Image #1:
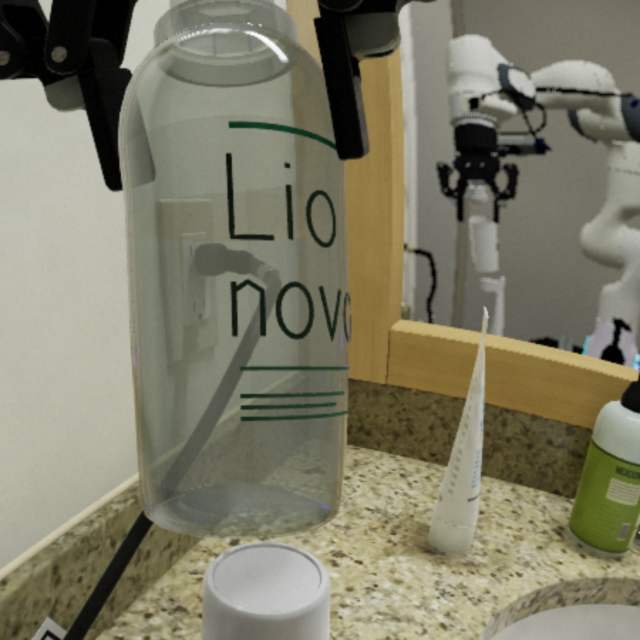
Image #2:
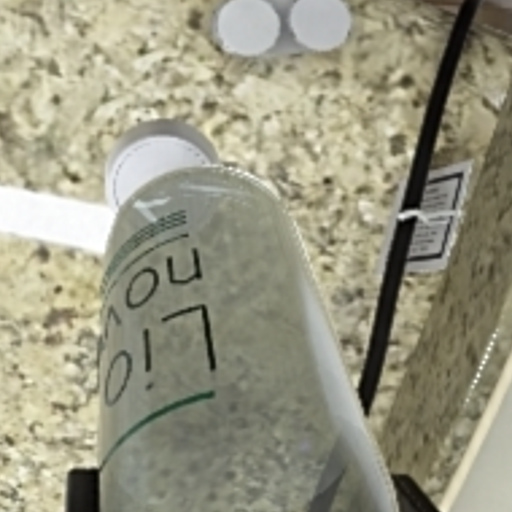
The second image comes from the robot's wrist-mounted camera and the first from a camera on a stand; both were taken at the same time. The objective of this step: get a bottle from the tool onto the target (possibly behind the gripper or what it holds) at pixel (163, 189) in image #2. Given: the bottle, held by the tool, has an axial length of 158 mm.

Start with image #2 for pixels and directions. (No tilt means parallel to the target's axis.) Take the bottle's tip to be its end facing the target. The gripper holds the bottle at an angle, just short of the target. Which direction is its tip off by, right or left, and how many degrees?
Left, 2 degrees

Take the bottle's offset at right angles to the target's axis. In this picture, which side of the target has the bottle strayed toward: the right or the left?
It has strayed toward the right.

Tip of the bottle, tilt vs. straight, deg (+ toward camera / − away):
15°

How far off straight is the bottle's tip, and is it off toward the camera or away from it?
15°, toward the camera

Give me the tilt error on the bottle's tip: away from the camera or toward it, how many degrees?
Toward the camera, 15°

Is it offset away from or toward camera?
Away
